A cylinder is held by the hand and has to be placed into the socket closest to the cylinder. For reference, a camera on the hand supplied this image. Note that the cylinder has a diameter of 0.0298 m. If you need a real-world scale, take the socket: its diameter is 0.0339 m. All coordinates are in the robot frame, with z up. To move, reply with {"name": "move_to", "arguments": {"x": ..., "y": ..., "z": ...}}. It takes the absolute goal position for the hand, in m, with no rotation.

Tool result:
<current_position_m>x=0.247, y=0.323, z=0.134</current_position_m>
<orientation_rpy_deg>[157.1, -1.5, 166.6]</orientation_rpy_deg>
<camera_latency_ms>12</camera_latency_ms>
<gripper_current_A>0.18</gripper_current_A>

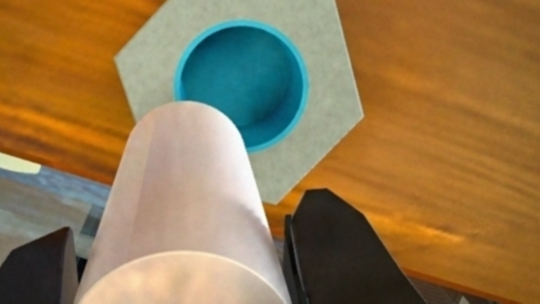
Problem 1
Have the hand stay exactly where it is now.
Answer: {"name": "move_to", "arguments": {"x": 0.247, "y": 0.323, "z": 0.134}}
